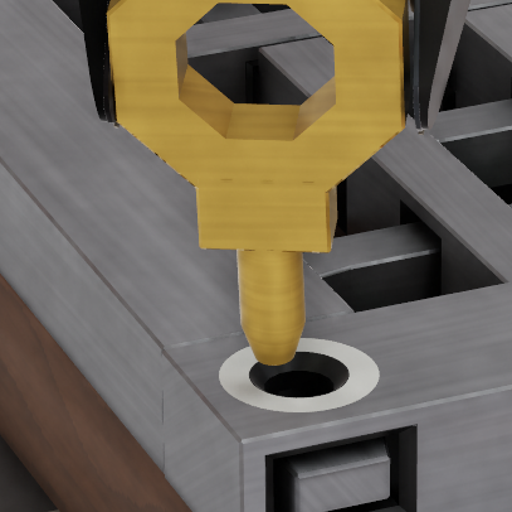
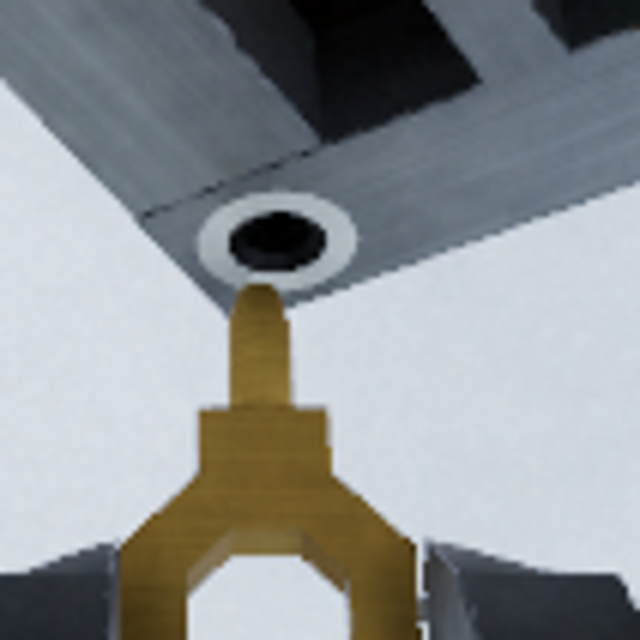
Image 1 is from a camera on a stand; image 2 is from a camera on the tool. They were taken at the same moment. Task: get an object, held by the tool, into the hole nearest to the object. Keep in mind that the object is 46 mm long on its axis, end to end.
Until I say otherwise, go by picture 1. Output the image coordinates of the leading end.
(274, 356)

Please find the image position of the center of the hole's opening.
(299, 374)

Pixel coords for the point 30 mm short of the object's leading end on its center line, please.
(261, 79)

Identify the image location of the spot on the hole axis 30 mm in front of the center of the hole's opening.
(296, 80)

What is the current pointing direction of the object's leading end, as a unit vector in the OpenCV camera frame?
[0.06, 0.84, 0.53]

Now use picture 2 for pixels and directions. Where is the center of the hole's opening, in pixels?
(277, 242)

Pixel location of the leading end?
(258, 290)

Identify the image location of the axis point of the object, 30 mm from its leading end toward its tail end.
(267, 590)

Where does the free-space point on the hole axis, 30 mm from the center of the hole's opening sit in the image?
(294, 517)

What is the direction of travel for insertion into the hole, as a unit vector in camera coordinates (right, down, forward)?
[-0.02, -0.74, 0.67]

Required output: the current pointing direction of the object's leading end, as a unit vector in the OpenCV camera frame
[-0.01, -0.82, 0.57]

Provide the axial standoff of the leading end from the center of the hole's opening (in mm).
3.3 mm

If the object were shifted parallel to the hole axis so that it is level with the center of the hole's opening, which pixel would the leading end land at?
(256, 262)

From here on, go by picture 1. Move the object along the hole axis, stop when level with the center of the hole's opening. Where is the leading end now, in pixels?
(275, 387)

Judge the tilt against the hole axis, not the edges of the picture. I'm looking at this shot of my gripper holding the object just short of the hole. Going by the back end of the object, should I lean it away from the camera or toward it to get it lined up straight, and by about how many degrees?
Away from the camera, 8°

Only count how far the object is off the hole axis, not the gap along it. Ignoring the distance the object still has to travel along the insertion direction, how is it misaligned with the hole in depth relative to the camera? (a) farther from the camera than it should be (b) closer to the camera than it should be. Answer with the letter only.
b

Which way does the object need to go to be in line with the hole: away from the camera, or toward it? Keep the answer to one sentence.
It needs to go away from the camera.
